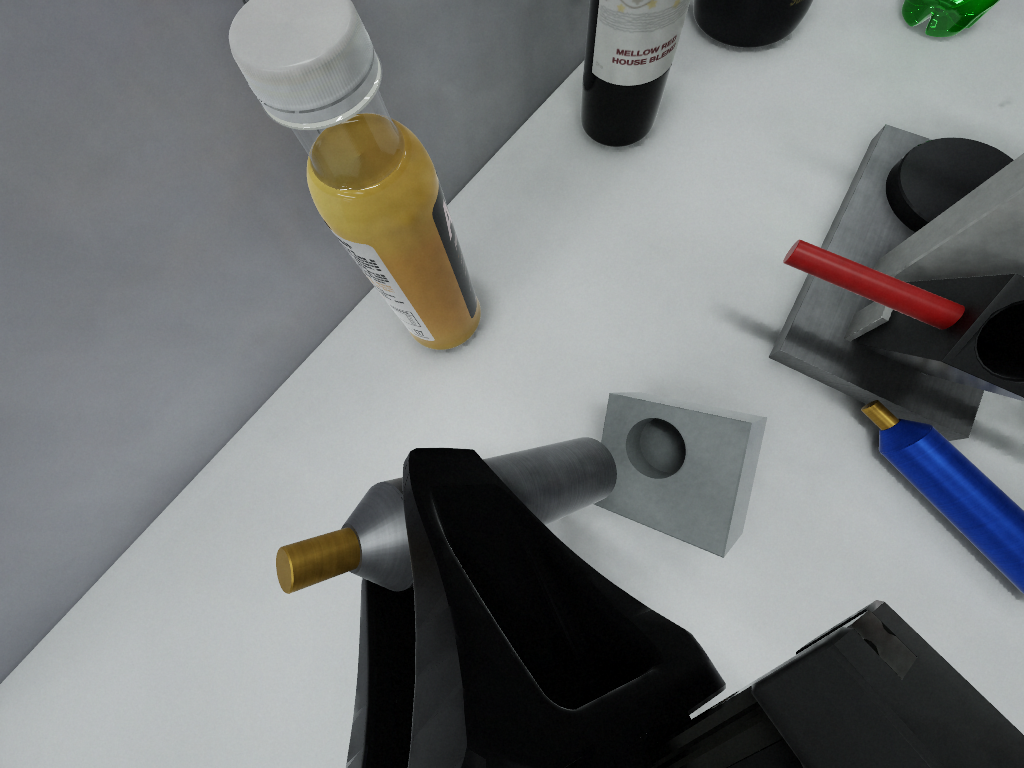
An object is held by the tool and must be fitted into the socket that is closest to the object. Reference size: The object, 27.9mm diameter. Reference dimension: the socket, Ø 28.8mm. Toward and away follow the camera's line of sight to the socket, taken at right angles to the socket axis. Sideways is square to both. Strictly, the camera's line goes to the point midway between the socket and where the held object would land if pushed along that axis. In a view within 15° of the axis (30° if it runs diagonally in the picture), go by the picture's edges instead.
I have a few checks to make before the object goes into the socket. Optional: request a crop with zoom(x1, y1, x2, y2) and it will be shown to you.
zoom(480, 290, 780, 590)
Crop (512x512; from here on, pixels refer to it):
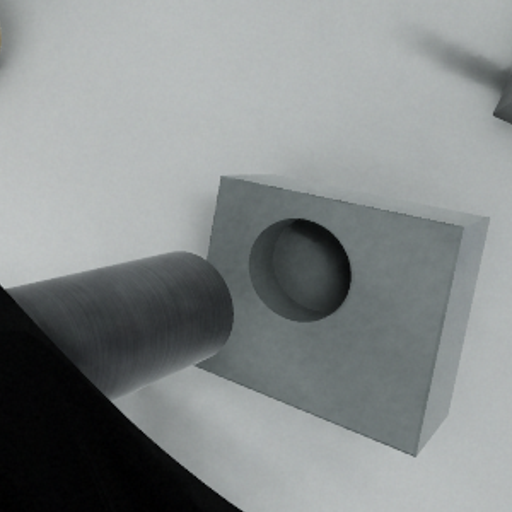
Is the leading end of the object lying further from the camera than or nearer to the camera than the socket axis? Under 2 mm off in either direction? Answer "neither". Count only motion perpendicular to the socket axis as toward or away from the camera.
Further
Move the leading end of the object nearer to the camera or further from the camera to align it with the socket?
Nearer
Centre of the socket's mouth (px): [297, 270]
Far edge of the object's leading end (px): [145, 316]
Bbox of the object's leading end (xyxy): [142, 250, 236, 359]
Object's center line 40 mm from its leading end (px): [87, 337]
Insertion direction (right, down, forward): [0.64, 0.01, 0.77]
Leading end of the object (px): [187, 304]
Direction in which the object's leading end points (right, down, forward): [0.68, -0.03, 0.74]
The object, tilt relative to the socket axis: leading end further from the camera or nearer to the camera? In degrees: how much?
Nearer, 3 deg
